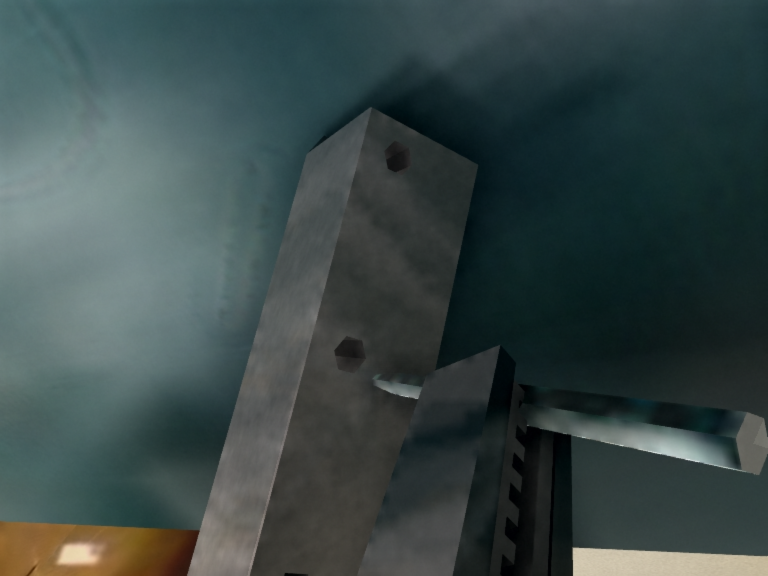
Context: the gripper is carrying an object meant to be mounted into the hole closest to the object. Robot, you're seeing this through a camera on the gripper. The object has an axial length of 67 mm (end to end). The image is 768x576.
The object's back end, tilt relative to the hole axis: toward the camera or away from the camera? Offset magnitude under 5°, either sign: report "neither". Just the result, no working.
neither
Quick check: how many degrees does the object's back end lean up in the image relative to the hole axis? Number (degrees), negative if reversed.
0
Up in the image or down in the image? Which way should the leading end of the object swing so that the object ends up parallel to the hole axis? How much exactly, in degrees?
0°
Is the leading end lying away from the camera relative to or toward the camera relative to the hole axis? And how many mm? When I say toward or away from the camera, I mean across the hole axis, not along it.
away, 5.8 mm
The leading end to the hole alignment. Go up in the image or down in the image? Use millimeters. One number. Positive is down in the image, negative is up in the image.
-4.2
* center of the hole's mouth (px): [350, 354]
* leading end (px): [377, 380]
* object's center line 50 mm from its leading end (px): [591, 415]
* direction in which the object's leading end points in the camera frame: [-0.51, 0.07, 0.86]
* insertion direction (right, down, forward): [-0.51, 0.07, 0.86]
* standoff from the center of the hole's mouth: 1.6 mm
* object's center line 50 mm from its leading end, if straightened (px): [591, 415]
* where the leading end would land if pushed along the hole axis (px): [373, 379]
